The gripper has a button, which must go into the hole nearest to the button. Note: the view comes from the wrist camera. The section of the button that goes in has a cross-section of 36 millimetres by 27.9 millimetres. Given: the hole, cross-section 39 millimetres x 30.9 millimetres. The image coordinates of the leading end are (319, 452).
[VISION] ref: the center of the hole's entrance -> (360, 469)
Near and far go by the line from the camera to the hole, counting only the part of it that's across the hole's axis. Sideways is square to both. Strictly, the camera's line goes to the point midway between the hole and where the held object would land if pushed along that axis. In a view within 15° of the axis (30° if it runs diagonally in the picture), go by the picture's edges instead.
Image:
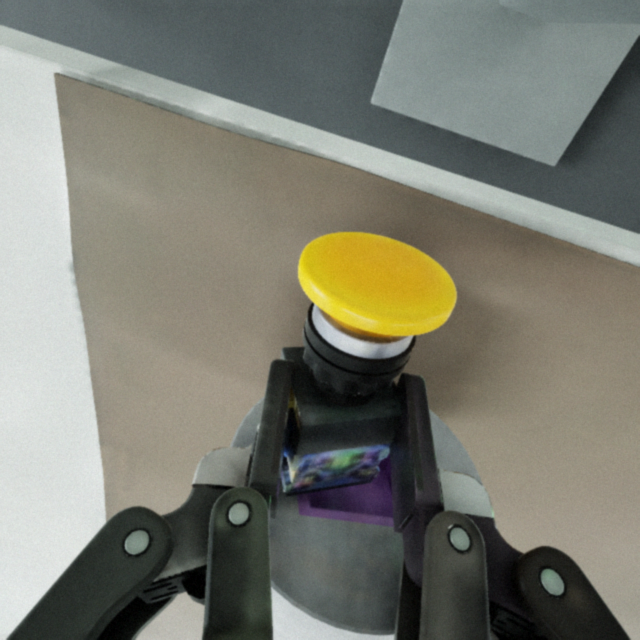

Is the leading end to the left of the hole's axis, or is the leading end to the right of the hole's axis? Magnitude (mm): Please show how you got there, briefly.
Leading end at (319, 452), hole at (360, 469)
Gap along the axis ≈ 1.3 mm
Pushed straight in, it lands at (319, 454)
Its miss has a component of 44.3 px to the left
Scale that way ≈ 2.87 px/mm
Offset = 44.3 / 2.87 = 15.4 mm
=> left, 15.4 mm

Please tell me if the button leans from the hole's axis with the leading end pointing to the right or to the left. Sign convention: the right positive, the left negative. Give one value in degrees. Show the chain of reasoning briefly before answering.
Leading end at (319, 452)
50 mm back along its center line: (352, 350)
If it were straight, that would be at (354, 350)
The difference has a component of 0.8 px to the left
At about 3.62 px/mm, that's 0.8 / 3.62 = 0.2 mm
Its rear end leans asin(0.2 / 50) = 0° that way
=> 0

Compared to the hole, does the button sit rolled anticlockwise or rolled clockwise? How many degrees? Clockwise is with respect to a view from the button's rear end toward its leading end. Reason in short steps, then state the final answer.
Across its leading end, its midline runs from (271, 458) to (364, 446)
Matched to the hole, that would run from (271, 445) to (367, 458)
So it's rolled about 17° anticlockwise
=> anticlockwise, 17°

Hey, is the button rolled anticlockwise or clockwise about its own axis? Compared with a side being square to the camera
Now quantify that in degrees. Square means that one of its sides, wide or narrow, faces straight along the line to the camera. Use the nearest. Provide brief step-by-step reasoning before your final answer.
Across its leading end, its midline runs from (271, 458) to (364, 446)
Square to the camera, that would run from (274, 435) to (366, 469)
So it's rolled about 31° anticlockwise
=> anticlockwise, 31°

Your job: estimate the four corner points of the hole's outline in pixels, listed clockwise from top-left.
(308, 425), (407, 440), (420, 521), (303, 506)

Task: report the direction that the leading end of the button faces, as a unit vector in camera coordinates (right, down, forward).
[-0.18, 0.77, 0.61]

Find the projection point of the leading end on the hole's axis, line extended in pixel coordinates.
(361, 467)
